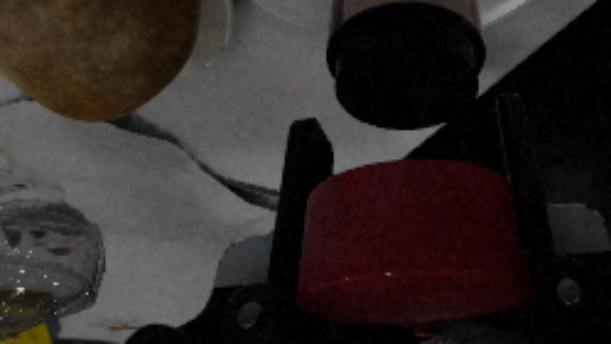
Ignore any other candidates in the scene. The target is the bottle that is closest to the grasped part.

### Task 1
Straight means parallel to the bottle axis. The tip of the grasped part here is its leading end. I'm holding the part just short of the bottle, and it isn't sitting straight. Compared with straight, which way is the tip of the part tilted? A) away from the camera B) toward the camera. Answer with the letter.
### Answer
B

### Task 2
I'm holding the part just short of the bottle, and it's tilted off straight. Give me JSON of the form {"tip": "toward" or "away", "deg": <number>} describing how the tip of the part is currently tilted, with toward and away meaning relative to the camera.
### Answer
{"tip": "toward", "deg": 5}

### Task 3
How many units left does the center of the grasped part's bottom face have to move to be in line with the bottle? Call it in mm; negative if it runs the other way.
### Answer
+1

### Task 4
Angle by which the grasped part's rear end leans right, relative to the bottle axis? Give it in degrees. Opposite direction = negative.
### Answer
0

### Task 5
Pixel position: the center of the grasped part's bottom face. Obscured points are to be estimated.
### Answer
(411, 201)

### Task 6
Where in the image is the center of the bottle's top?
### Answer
(407, 90)

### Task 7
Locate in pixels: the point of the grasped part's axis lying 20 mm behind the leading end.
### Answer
(415, 296)

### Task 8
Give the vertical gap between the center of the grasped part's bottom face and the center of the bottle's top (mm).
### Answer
33 mm

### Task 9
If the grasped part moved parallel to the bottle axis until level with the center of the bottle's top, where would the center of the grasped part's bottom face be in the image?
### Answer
(409, 90)

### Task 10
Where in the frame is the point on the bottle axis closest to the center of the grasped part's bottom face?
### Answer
(409, 202)
